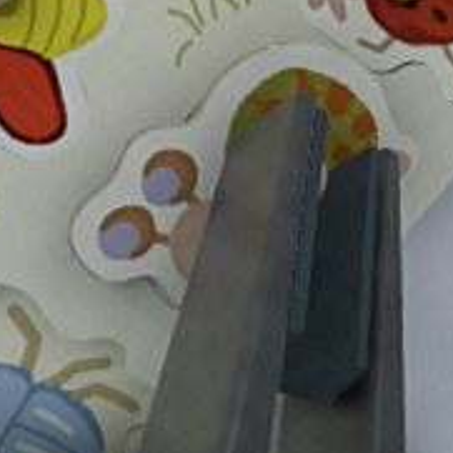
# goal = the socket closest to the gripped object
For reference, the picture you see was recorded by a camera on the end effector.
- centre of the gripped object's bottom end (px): (251, 187)
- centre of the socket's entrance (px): (235, 203)
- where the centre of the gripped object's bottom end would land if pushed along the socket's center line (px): (235, 198)
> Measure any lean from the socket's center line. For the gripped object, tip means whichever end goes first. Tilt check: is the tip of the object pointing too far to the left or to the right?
left
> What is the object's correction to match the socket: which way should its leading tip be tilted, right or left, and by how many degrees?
Right, 11 degrees
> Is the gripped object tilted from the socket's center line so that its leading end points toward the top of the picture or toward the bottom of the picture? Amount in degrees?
21° up
